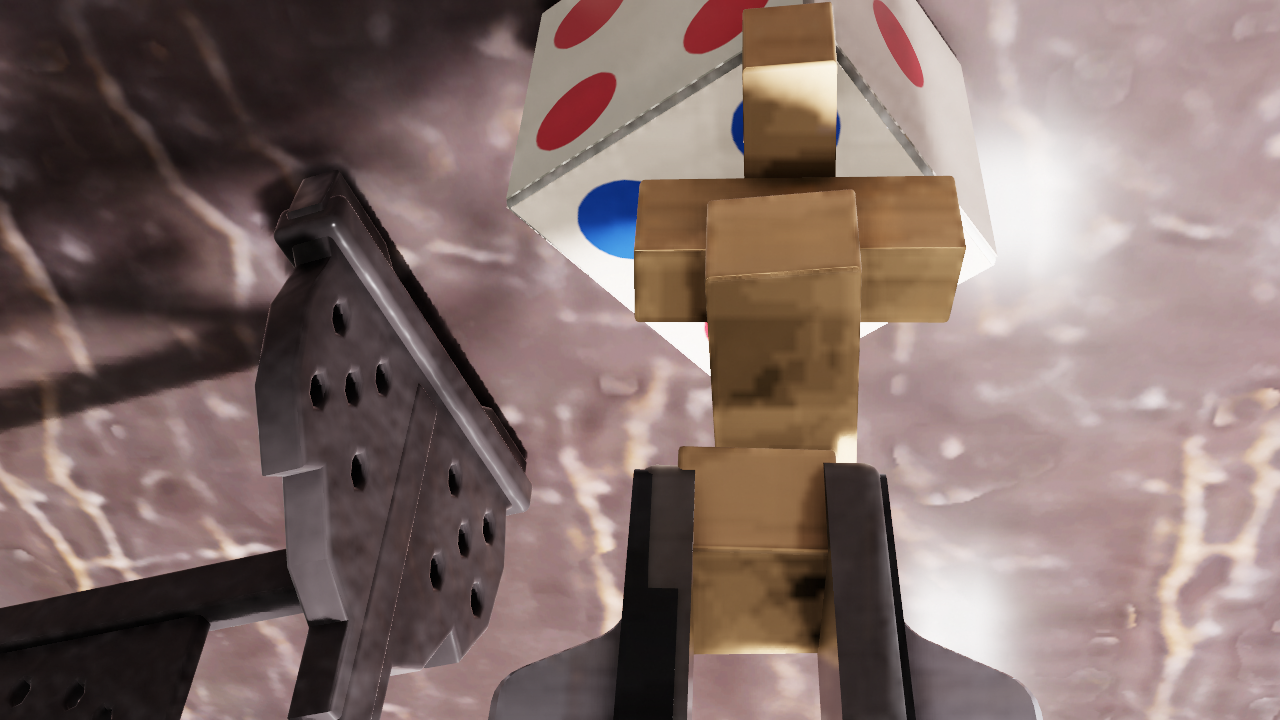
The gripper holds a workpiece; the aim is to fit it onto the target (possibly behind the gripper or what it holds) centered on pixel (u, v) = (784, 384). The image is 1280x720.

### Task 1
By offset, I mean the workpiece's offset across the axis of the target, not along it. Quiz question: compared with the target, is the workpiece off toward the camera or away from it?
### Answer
Away from it
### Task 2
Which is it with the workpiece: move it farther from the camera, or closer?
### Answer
Move it closer to the camera, 5 mm.
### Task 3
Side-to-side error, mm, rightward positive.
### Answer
-3 mm
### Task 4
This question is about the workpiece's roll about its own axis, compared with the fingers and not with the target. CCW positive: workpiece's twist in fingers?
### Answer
+3°
